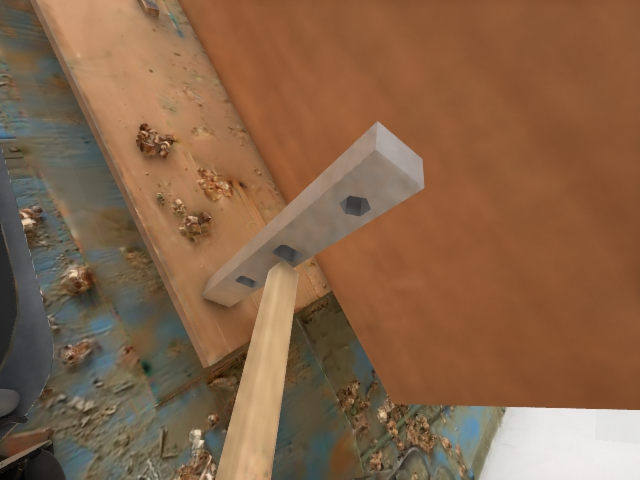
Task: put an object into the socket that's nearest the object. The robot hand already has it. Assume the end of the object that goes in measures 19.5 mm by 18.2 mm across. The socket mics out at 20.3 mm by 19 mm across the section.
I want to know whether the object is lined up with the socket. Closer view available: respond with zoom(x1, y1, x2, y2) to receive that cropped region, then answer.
zoom(240, 210, 390, 360)
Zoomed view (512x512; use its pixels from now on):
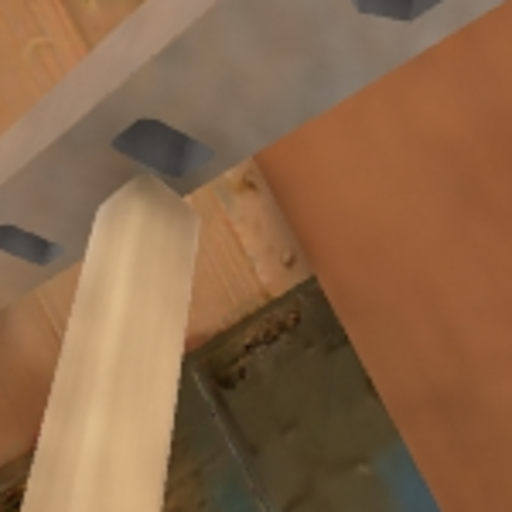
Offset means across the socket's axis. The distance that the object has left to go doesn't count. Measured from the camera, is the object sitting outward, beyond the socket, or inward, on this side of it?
Outward
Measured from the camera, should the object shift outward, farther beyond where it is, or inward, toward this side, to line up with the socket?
Inward
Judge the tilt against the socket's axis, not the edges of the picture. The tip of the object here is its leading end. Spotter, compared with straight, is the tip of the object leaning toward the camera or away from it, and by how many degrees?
Away from the camera, 24.4°
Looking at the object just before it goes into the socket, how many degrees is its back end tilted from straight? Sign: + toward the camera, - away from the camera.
+24.4°
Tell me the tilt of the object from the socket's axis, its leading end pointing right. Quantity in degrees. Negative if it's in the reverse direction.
-2.2
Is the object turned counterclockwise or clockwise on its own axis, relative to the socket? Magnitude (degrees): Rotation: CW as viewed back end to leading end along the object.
8.1° clockwise
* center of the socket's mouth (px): (162, 148)
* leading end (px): (150, 208)
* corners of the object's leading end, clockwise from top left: (97, 205), (145, 165), (202, 210), (154, 248)
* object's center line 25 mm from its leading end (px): (135, 281)
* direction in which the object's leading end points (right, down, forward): [0.01, -0.53, 0.85]
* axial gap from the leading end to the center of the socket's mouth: 10.0 mm
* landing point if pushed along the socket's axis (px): (159, 171)
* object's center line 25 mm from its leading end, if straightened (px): (124, 307)
